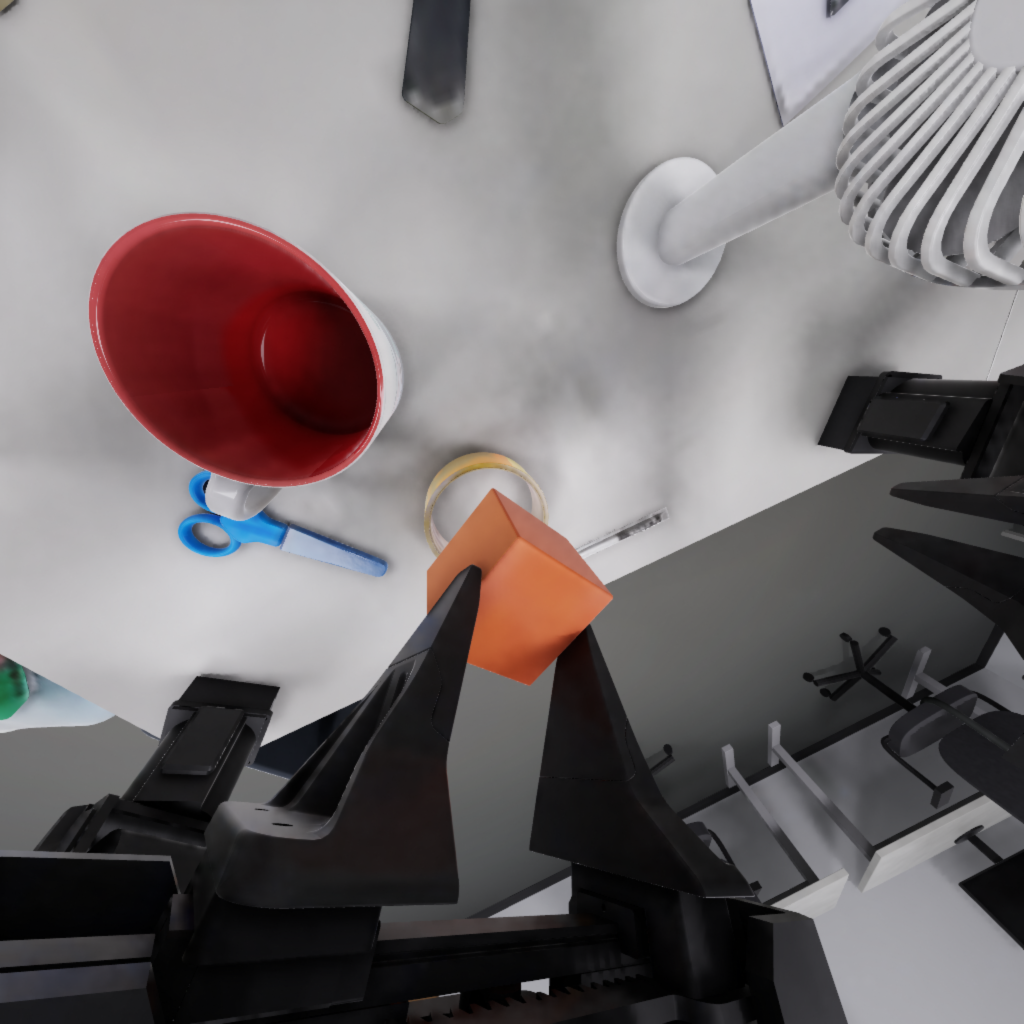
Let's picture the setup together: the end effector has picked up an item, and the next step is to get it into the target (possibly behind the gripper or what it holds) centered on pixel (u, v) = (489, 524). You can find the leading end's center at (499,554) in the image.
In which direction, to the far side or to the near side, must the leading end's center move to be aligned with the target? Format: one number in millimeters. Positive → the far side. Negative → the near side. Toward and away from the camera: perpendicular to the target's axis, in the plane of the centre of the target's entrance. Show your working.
Leading end at (499,554), target at (489,524)
Gap along the axis ≈ 63.7 mm
Pushed straight in, it lands at (482,504)
Its miss has a component of 21.0 px to the near side
Scale that way ≈ 1.31 px/mm
Offset = 21.0 / 1.31 = 16.0 mm
Final answer: 16.0

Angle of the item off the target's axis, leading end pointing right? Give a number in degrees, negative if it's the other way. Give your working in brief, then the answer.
Leading end at (499,554)
30 mm back along its center line: (513,591)
If it were straight, that would be at (512,592)
The difference has a component of 1.4 px right
At about 2.42 px/mm, that's 1.4 / 2.42 = 0.6 mm
Its tail end leans asin(0.6 / 30) = 1° that way, so its leading end points left
Final answer: -1

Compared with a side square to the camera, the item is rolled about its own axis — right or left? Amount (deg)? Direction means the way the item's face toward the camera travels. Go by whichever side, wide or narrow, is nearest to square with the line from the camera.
34° left
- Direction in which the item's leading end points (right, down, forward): [-0.24, -0.40, 0.88]
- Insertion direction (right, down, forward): [-0.22, -0.41, 0.89]
